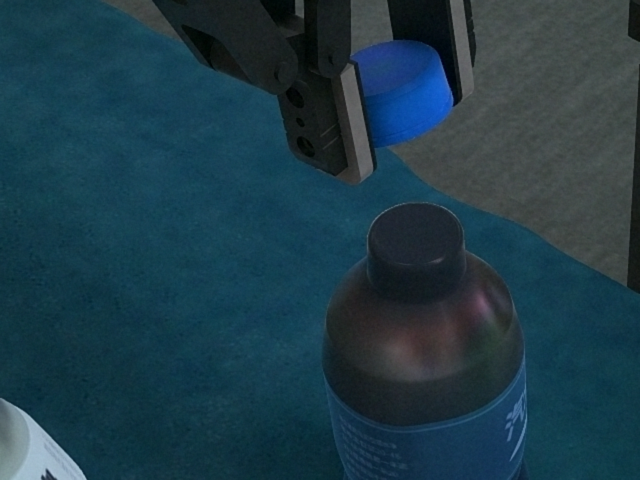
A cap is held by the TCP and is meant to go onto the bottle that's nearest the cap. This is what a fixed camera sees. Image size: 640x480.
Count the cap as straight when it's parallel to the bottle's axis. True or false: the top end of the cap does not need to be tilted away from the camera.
True
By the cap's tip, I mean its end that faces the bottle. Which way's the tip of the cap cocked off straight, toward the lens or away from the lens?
Toward
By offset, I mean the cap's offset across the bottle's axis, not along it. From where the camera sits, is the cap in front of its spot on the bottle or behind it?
behind
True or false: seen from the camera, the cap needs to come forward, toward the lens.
True
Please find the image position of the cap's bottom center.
(392, 115)
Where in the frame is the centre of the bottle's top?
(415, 232)
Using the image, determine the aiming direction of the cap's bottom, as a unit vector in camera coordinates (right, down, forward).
[0.28, 0.82, 0.50]
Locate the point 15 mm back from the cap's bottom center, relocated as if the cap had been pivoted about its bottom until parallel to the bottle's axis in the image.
(389, 72)
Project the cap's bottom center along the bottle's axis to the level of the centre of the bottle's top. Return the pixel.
(398, 216)
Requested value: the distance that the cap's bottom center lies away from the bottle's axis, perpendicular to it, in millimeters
8.1 mm
